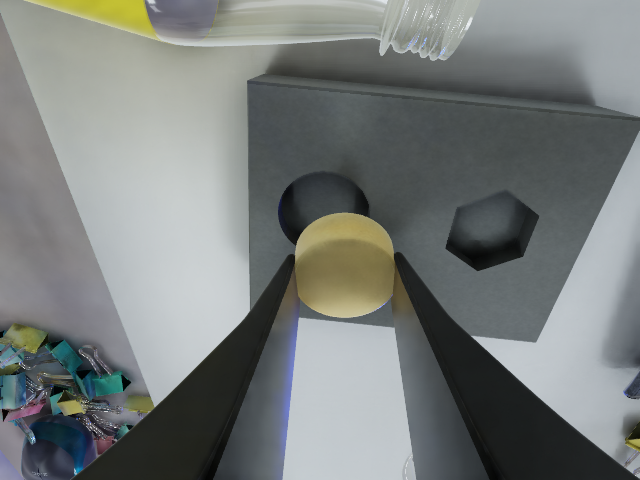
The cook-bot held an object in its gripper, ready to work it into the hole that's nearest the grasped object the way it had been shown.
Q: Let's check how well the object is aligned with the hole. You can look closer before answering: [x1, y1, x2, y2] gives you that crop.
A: [210, 100, 440, 330]
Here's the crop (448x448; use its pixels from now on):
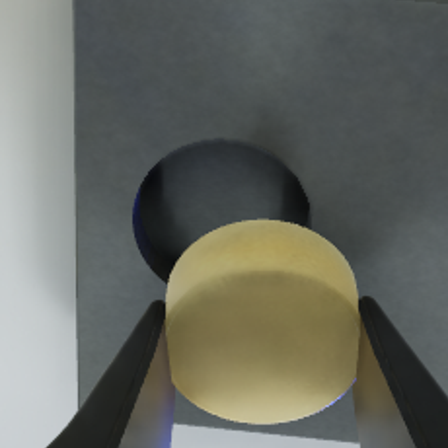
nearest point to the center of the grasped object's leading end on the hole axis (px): [215, 267]
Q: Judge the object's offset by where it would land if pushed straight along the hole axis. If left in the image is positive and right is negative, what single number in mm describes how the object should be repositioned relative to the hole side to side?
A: +8 mm
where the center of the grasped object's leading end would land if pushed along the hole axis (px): [261, 255]
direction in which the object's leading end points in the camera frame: [0.04, -0.58, 0.82]
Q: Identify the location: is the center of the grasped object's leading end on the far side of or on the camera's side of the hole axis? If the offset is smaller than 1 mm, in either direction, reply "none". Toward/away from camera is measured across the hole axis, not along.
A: far side
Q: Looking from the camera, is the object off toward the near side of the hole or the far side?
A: Far side
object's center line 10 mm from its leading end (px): [261, 338]
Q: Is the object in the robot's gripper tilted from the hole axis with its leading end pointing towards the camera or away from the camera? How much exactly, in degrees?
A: towards, 7°
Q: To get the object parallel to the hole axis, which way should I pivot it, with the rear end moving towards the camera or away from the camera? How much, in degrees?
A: towards, 7°
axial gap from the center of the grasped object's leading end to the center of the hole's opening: 17 mm
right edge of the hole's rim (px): [310, 231]
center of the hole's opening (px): [221, 225]
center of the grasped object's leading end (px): [261, 299]
